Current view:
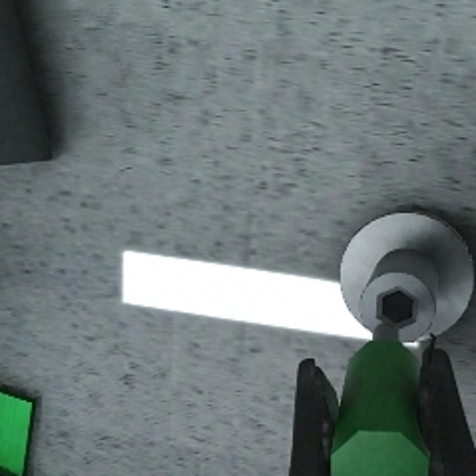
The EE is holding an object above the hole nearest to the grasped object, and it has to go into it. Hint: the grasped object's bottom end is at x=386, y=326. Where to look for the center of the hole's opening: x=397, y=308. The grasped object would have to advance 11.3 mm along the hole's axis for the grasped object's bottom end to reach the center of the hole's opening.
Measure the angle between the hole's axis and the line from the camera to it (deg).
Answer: 18 degrees

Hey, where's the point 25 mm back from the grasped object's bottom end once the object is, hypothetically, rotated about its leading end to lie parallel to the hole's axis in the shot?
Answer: x=375, y=360

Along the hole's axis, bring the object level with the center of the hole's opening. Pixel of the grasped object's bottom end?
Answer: x=390, y=313

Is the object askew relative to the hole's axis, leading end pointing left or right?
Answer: left

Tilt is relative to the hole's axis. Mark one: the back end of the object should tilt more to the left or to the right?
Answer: left

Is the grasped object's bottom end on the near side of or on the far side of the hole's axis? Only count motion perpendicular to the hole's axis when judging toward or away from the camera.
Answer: far side

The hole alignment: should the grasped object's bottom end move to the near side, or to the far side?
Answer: near side

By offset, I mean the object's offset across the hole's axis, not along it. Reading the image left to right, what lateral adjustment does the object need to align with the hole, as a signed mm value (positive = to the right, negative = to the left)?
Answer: +1.5 mm

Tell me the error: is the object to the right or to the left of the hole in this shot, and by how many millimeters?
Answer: To the left, 1.5 millimeters
